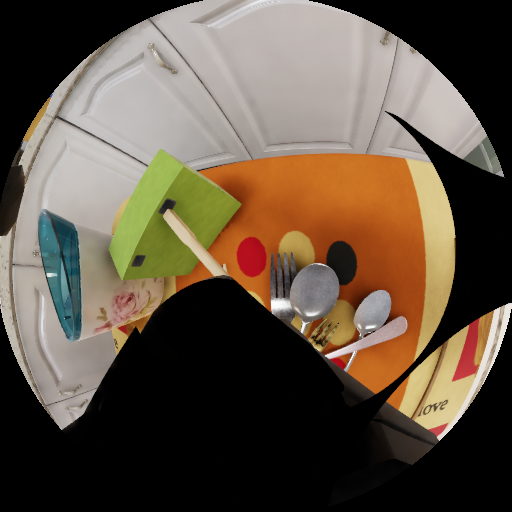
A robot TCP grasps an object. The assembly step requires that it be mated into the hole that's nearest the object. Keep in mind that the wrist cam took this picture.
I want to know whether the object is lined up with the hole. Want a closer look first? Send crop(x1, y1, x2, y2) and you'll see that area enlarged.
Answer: crop(130, 150, 230, 250)
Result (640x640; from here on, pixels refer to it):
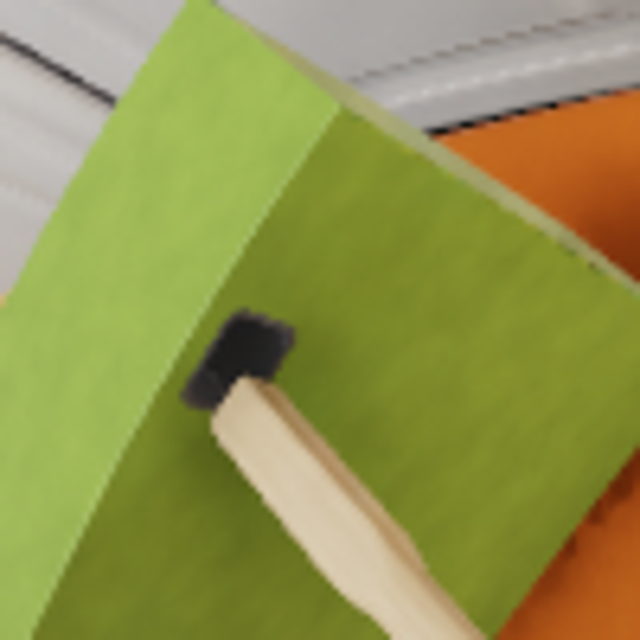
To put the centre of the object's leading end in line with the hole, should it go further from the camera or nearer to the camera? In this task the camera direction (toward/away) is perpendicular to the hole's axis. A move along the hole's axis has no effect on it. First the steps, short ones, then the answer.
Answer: Leading end at (239, 402), hole at (239, 365)
Gap along the axis ≈ 2.4 mm
Pushed straight in, it lands at (230, 390)
Its miss has a component of 12.3 px further from the camera
Scale that way ≈ 6.77 px/mm
Offset = 12.3 / 6.77 = 1.8 mm
Final answer: Nearer
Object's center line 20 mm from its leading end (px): (336, 520)
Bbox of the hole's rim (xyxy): [184, 313, 294, 414]
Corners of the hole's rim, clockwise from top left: (235, 313), (294, 334), (244, 414), (184, 398)
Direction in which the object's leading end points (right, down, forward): [-0.70, -0.66, 0.26]
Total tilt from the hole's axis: 0°
